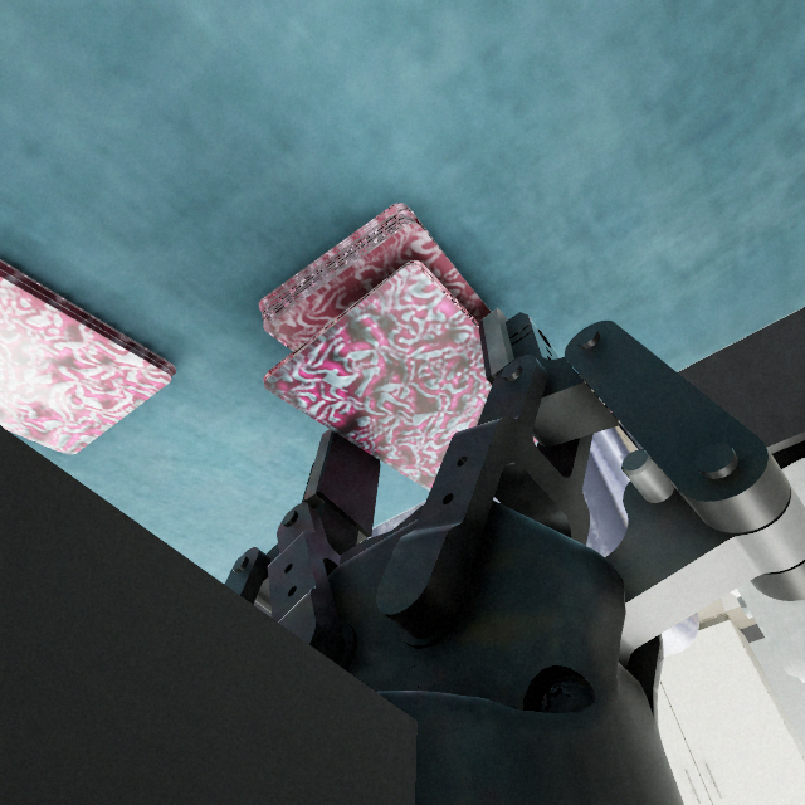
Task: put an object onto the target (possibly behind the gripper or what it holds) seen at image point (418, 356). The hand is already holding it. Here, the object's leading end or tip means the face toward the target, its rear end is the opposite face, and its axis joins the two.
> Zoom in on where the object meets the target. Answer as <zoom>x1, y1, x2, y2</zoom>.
<zoom>250, 90, 690, 530</zoom>
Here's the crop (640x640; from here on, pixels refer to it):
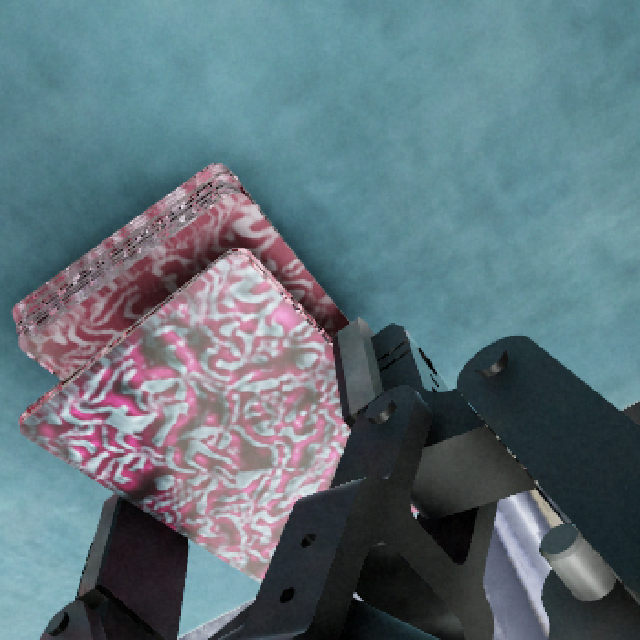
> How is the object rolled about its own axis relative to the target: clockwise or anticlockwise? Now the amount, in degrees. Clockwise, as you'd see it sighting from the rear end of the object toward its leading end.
2.9 degrees anticlockwise
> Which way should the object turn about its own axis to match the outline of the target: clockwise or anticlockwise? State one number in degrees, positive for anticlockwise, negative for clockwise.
-2.9
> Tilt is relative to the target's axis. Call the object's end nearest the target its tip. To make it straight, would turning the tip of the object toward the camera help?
Yes
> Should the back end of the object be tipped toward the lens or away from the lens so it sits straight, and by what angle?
Away from the lens, 3.5°
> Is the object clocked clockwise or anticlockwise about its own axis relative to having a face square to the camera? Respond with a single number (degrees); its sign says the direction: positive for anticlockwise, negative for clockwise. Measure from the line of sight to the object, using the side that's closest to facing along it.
26.8
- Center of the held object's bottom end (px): (259, 450)
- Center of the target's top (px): (243, 387)
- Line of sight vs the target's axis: 45.6 degrees
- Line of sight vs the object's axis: 46.5 degrees
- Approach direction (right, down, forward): [-0.16, -0.74, 0.65]
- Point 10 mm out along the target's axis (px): (251, 417)
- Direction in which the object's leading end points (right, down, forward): [-0.15, -0.71, 0.69]
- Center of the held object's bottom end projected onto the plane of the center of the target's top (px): (242, 385)
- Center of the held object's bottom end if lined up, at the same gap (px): (260, 451)
